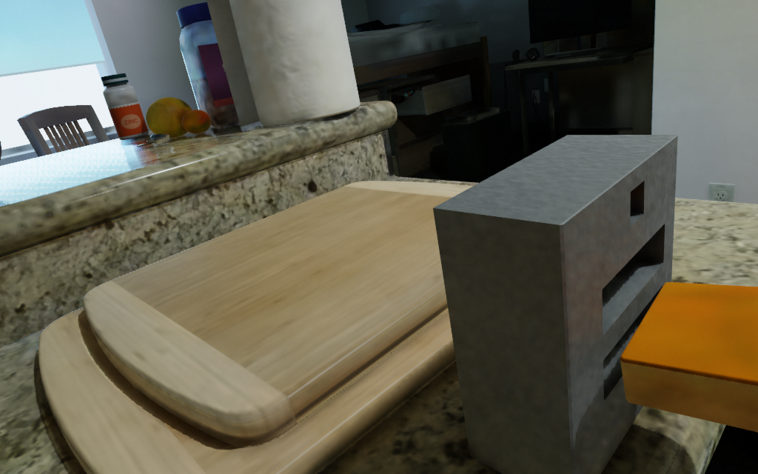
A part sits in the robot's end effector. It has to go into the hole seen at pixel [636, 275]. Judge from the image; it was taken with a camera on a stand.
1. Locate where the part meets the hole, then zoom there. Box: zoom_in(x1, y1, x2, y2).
zoom_in(418, 130, 758, 470)
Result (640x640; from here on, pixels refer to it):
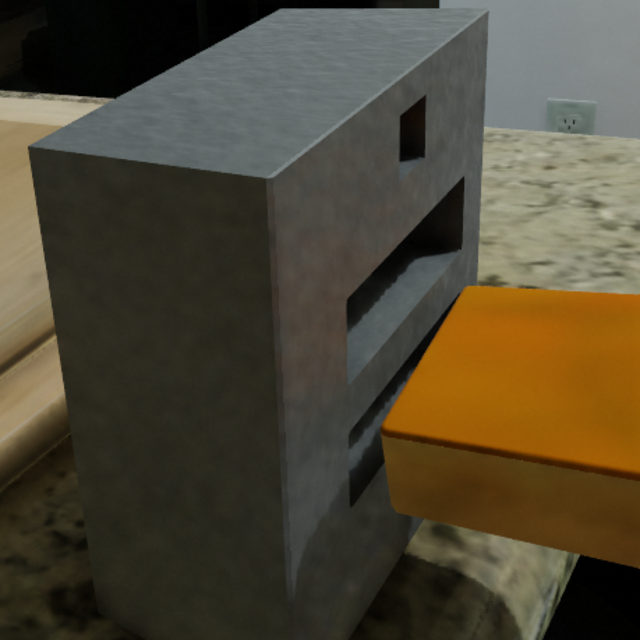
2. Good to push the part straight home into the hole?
No. Tilt the part's back end 9° toward the bottom of the picture, pivoting on its leading end. Shift the part 24 mm toward the top of the picture. Then slide it straight in.
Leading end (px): [429, 386]
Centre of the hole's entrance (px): [411, 272]
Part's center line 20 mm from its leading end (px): [538, 400]
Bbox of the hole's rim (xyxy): [346, 174, 464, 387]
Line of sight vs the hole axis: 73°
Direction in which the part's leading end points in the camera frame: [-0.71, 0.00, 0.70]
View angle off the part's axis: 74°
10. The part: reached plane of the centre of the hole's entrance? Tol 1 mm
No
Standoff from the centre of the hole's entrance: 8 mm
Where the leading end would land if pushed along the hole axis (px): [387, 375]
